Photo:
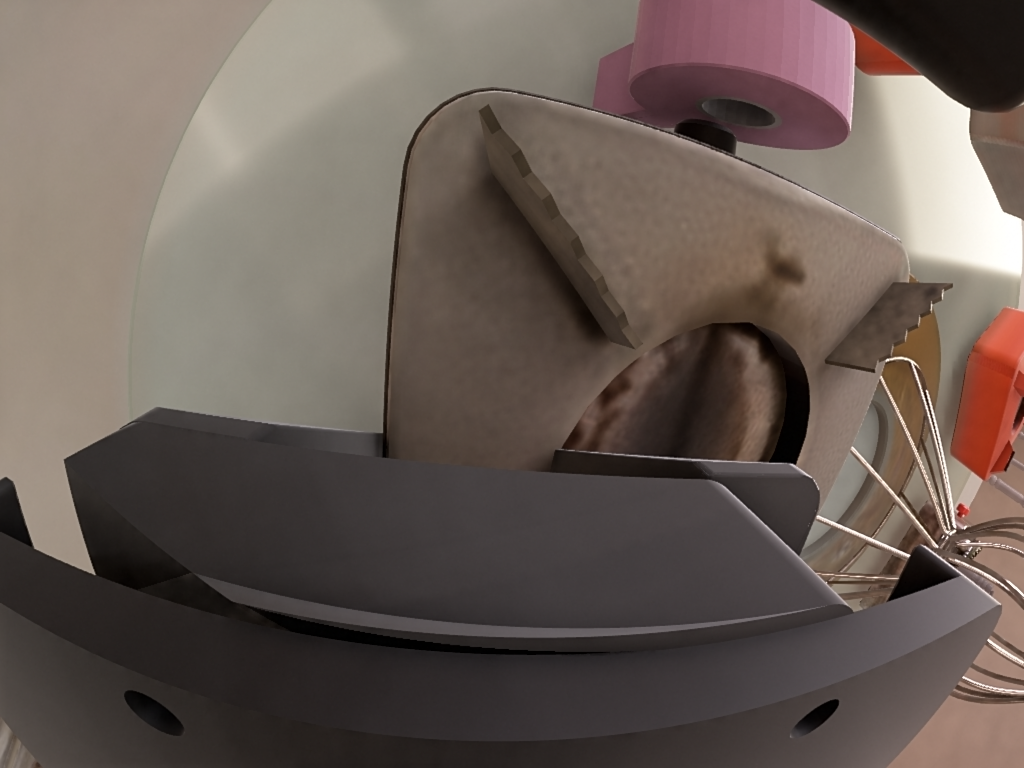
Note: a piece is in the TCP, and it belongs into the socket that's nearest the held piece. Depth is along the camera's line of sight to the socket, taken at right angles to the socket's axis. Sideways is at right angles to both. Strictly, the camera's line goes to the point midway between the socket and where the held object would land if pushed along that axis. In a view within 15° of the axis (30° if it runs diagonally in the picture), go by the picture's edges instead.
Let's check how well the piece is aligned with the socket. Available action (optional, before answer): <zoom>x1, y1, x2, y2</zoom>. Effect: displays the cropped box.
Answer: <zoom>530, 10, 850, 330</zoom>
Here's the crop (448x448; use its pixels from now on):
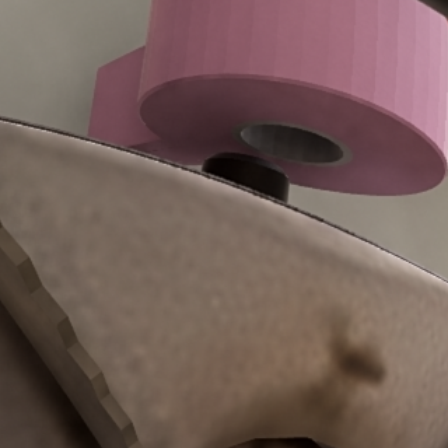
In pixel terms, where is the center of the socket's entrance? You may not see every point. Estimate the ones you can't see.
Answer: (292, 144)
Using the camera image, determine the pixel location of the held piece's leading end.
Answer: (247, 163)
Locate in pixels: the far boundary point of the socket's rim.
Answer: (288, 159)
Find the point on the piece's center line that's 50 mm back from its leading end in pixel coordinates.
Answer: (206, 374)
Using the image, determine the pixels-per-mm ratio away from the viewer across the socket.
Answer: 1.4
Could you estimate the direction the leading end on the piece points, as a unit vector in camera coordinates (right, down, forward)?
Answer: [0.15, -0.91, -0.39]
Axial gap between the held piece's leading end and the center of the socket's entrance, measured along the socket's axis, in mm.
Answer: 4.0 mm
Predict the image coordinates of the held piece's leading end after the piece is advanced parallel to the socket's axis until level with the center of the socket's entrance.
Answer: (250, 146)
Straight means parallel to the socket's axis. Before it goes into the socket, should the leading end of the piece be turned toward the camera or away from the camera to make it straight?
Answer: away
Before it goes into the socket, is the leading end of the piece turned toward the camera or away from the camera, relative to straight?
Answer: toward
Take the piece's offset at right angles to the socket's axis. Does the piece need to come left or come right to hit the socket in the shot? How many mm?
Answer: Right, 9.1 mm
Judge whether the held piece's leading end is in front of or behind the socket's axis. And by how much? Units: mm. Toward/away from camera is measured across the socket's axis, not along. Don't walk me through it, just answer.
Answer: Behind, 7.9 mm
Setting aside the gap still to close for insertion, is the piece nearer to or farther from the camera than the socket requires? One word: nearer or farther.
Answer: farther
